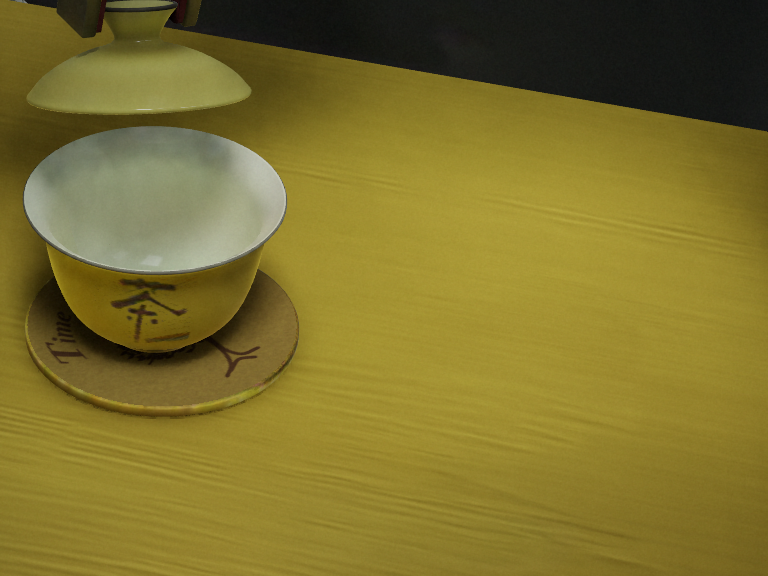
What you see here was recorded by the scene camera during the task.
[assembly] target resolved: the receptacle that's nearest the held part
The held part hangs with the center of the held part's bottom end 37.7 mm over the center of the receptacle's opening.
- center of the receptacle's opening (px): (155, 196)
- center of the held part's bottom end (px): (139, 97)
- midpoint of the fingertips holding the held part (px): (127, 17)
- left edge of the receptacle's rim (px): (27, 195)
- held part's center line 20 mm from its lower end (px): (137, 37)
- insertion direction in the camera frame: [-0.07, 0.81, 0.59]
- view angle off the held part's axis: 82 degrees
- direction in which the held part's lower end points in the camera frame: [0.02, 0.97, 0.23]
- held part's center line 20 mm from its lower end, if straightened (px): (139, 45)
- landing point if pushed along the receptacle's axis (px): (139, 191)
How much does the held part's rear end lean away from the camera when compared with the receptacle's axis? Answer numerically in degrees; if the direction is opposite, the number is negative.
23
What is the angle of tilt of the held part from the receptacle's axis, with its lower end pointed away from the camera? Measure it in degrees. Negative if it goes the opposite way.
-23
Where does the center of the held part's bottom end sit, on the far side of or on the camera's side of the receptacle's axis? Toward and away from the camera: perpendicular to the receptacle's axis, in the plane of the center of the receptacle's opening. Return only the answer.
far side
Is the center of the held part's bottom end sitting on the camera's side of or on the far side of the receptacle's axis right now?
far side
